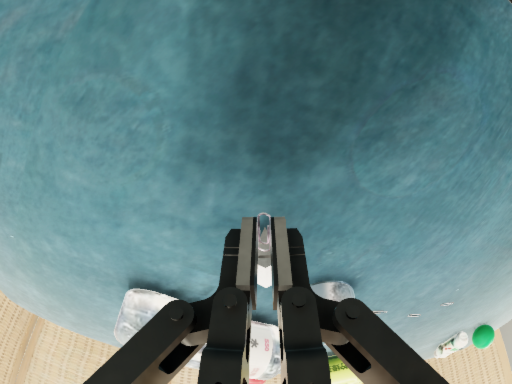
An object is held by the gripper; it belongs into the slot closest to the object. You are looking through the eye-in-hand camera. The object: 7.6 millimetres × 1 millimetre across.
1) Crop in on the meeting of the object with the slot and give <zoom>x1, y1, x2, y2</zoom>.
<zoom>210, 190, 310, 290</zoom>
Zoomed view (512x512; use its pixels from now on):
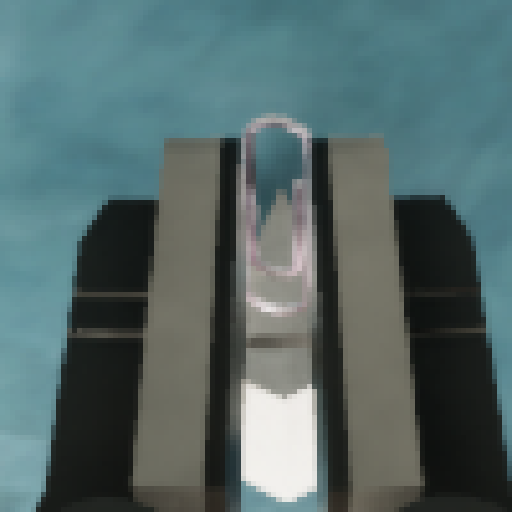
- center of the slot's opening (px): (283,341)
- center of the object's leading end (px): (277,312)
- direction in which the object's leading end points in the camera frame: [0.04, 0.76, 0.65]
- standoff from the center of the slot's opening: 15 mm
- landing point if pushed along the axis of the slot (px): (280,390)
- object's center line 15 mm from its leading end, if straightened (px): (273,218)

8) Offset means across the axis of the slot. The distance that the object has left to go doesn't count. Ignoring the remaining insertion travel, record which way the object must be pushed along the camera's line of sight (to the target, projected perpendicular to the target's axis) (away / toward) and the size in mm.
Away, 7 mm

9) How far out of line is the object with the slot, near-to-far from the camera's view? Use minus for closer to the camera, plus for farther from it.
-7 mm

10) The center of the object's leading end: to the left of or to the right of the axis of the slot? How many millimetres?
left, 1 mm

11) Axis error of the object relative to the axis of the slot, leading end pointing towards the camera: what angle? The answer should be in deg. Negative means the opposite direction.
0

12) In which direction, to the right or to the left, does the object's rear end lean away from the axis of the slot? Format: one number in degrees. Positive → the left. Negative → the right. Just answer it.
-1
